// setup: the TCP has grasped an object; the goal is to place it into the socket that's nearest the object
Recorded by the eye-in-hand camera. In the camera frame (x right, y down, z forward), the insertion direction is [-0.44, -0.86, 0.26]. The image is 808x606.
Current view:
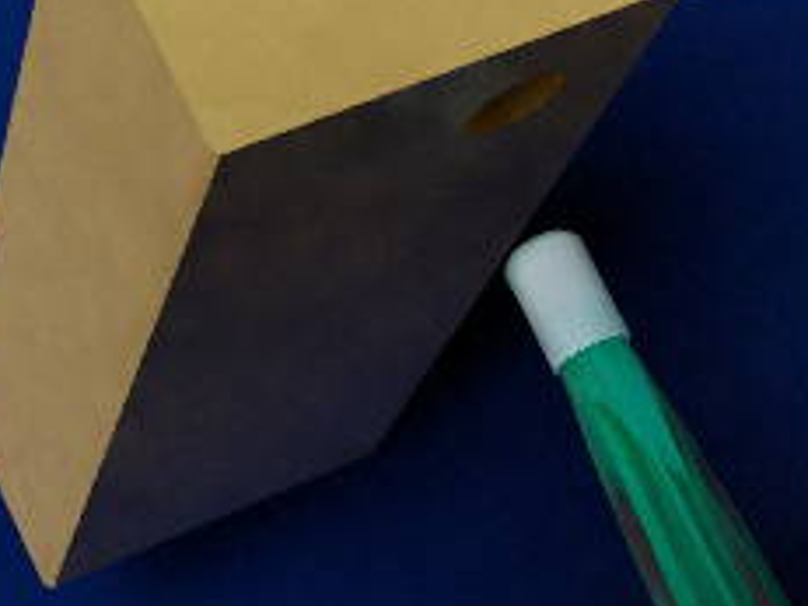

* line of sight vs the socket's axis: 73 deg
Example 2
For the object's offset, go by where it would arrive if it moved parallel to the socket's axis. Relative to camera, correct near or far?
Near
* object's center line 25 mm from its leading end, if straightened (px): (721, 589)
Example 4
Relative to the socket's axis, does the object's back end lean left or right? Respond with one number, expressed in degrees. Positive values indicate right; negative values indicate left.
-1
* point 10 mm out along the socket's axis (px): (591, 243)
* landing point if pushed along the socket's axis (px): (493, 164)
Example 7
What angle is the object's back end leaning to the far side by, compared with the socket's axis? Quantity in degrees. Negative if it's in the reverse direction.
-2
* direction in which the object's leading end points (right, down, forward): [-0.42, -0.86, 0.29]
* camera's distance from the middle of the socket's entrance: 16.0 cm
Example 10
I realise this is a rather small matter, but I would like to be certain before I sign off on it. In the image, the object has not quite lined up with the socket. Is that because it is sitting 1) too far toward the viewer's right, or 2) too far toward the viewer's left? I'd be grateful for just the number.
2
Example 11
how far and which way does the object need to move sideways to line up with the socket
3.0 mm right
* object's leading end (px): (535, 242)
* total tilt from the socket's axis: 2 deg
